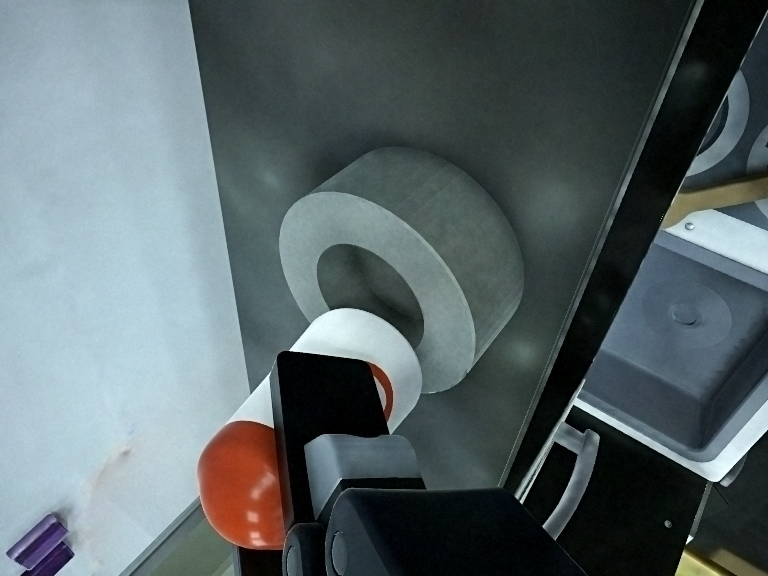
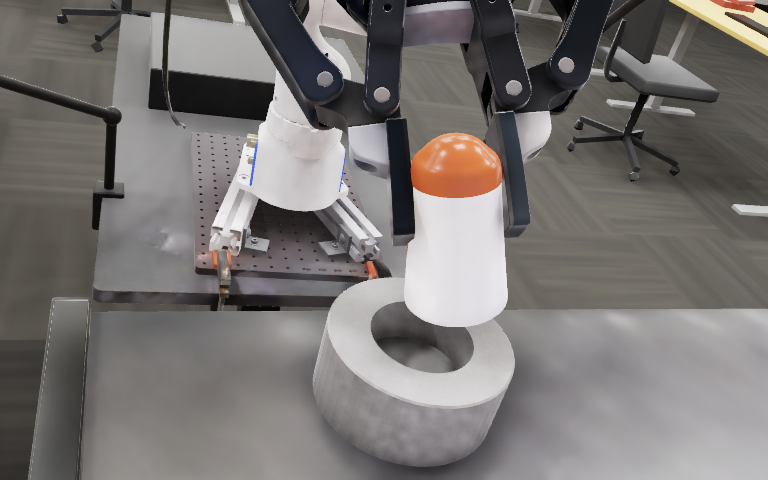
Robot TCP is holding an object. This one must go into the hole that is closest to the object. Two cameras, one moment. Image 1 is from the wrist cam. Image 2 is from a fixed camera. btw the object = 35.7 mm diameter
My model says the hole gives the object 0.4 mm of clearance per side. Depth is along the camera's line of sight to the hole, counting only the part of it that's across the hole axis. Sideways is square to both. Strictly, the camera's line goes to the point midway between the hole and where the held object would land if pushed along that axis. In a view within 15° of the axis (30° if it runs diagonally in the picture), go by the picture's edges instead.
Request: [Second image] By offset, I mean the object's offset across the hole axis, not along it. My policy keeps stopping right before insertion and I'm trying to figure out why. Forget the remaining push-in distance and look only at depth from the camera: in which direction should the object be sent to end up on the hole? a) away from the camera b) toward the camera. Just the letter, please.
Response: b
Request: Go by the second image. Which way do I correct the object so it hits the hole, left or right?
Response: left
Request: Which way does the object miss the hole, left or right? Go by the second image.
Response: right
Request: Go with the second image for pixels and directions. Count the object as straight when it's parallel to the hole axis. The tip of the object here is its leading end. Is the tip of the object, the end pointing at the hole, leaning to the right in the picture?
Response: Yes
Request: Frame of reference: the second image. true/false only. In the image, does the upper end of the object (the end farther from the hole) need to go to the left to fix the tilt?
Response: false
